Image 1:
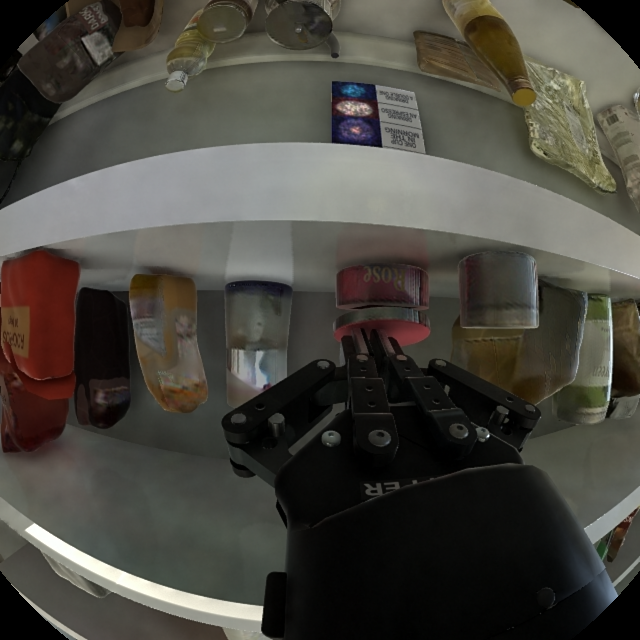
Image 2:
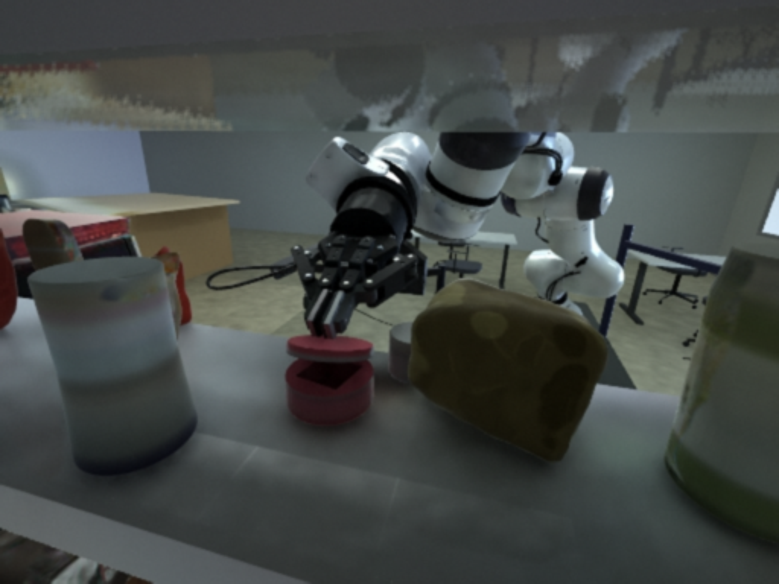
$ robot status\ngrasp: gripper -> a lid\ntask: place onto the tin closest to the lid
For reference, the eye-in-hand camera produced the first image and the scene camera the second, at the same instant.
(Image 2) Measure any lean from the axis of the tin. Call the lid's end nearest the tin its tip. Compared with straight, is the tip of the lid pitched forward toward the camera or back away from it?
The tip is pitched forward toward the camera.

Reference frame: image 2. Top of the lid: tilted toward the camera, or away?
Away

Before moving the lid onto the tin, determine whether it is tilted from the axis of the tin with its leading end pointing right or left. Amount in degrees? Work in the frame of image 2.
Left, 6°

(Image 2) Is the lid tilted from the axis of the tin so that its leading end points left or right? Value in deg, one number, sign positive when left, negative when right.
6

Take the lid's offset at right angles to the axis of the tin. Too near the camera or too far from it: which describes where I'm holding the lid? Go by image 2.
Too far from it.

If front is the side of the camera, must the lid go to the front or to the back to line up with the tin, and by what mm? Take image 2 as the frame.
To the front, 6 mm.
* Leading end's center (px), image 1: (381, 325)
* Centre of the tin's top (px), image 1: (382, 308)
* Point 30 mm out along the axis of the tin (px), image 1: (381, 351)
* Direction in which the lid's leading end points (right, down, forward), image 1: [0.03, -0.94, 0.34]
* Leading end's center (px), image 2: (330, 352)
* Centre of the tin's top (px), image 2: (330, 370)
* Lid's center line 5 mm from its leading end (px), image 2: (331, 345)
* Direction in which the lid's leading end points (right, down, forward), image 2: [-0.08, 1.00, 0.02]
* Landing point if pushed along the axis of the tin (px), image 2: (330, 366)
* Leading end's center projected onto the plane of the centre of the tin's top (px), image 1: (381, 307)
